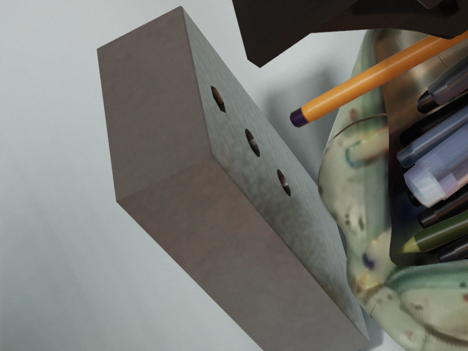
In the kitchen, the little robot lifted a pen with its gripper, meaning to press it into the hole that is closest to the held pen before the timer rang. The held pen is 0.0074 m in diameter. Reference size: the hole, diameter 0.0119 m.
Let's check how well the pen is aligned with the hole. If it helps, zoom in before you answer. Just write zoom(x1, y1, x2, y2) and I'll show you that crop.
zoom(220, 60, 380, 220)
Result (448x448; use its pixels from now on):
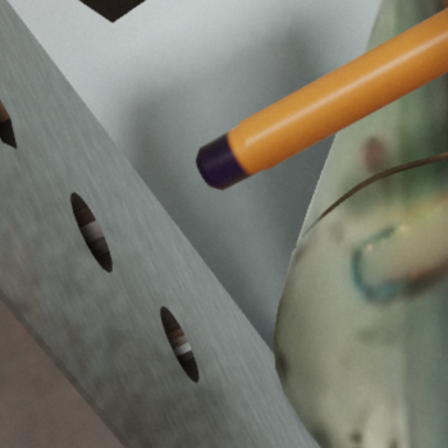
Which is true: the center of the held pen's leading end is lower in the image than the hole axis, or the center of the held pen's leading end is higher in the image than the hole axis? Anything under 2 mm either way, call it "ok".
ok
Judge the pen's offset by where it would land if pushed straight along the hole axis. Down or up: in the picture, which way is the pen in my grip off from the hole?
up
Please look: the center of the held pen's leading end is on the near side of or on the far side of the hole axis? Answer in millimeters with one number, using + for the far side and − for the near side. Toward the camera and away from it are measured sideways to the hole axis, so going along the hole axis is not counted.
-0.4
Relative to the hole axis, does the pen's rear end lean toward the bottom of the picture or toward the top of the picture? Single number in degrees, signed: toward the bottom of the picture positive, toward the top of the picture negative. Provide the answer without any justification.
-3.0
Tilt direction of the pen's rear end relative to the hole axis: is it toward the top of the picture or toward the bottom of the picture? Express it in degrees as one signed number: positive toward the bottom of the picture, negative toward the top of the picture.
-3.0
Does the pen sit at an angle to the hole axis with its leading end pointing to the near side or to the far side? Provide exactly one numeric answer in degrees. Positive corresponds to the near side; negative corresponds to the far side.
-5.0
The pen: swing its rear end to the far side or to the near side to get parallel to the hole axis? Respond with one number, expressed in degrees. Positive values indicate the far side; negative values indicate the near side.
5.0
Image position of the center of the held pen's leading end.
[204, 172]
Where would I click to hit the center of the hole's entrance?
[91, 232]
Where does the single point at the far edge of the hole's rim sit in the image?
[100, 228]
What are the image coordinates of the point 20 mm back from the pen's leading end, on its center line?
[332, 102]
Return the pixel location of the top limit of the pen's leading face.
[192, 150]
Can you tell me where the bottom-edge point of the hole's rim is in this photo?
[110, 272]
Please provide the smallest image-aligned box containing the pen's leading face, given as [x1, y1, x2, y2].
[191, 151, 217, 194]
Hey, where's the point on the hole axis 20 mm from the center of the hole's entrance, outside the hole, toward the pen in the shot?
[223, 169]
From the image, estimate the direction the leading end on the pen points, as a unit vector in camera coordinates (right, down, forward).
[-0.83, 0.45, 0.33]
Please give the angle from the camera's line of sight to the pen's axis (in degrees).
74.5
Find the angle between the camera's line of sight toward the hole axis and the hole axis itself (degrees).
77.3
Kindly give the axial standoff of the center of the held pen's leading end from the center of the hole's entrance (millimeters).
17.6
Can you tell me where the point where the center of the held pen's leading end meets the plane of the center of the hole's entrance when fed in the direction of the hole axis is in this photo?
[88, 227]
